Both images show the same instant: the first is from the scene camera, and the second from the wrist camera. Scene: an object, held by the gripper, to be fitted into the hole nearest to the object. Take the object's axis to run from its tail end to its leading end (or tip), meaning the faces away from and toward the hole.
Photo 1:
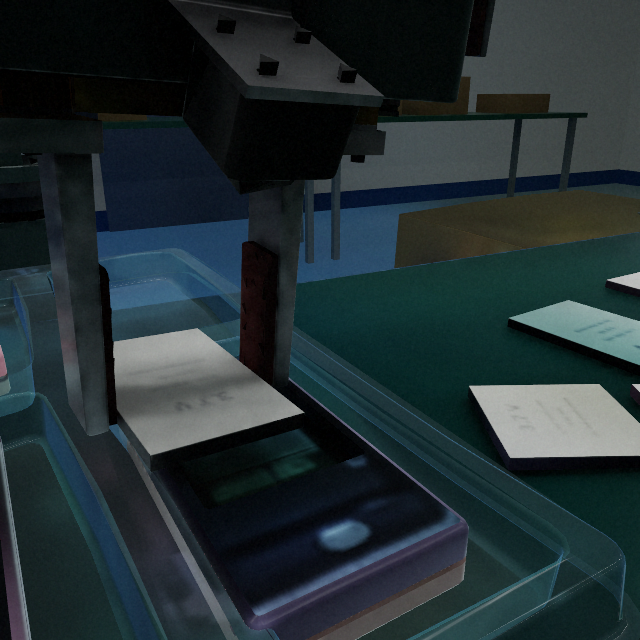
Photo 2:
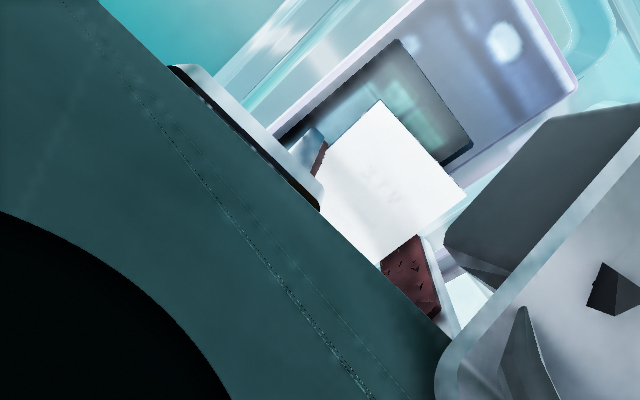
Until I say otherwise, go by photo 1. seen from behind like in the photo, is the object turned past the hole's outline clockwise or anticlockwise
anticlockwise

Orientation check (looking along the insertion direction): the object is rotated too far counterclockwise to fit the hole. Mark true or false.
True

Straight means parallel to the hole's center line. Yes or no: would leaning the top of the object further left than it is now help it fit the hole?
yes

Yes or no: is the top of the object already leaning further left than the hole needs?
no

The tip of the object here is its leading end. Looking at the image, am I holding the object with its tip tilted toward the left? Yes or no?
Yes

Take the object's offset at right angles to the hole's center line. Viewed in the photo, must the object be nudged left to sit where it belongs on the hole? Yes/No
No

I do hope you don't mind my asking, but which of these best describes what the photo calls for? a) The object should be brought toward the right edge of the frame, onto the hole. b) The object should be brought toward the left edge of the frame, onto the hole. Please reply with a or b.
a

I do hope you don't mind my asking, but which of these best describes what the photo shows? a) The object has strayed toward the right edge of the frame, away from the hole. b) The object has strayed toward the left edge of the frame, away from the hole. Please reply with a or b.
b

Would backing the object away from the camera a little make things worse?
Yes

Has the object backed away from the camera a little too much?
Yes

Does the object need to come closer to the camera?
Yes.
